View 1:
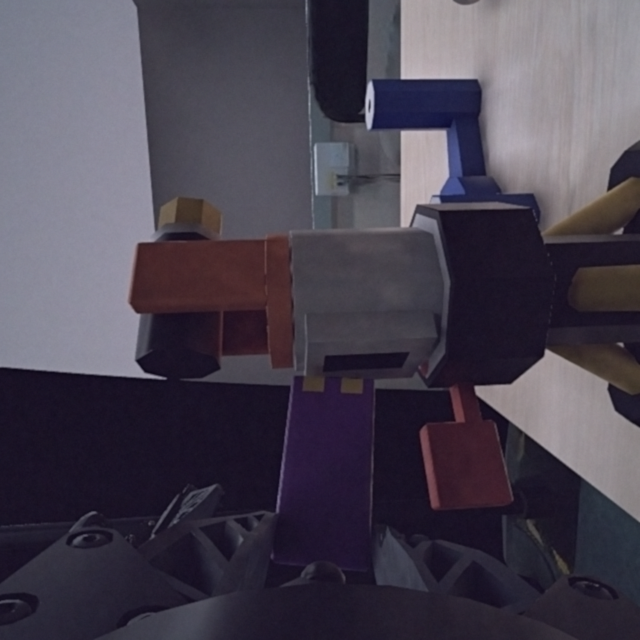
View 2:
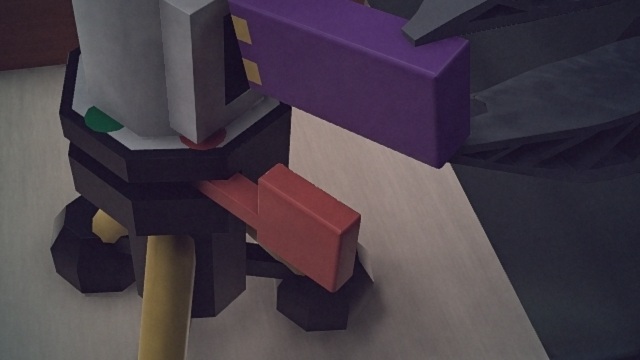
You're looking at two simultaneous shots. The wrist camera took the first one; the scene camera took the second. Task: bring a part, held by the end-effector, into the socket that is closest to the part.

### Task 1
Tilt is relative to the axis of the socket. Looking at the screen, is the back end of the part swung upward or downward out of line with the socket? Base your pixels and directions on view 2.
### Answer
upward
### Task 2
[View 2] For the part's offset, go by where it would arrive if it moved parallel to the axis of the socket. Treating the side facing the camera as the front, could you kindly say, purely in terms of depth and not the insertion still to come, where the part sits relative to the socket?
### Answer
In front of it
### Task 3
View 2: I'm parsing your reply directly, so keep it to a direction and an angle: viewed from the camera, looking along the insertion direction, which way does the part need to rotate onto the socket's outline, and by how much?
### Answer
clockwise 8°
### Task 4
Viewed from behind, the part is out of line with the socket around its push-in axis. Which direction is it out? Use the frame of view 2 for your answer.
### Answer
Counterclockwise
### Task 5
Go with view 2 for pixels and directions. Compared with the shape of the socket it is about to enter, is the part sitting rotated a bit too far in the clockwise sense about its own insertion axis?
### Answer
No
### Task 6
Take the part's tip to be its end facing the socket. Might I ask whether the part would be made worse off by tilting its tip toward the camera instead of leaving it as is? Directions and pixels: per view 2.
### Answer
No
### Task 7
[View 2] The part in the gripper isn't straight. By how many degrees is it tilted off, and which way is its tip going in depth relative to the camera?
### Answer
6°, tip away from the camera
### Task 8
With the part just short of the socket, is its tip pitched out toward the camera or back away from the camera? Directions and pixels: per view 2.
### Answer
Back away from the camera
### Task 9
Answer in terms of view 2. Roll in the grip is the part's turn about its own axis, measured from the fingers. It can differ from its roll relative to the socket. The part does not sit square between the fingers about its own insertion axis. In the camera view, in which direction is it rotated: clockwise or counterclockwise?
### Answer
Counterclockwise
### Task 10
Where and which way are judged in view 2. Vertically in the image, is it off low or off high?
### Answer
High
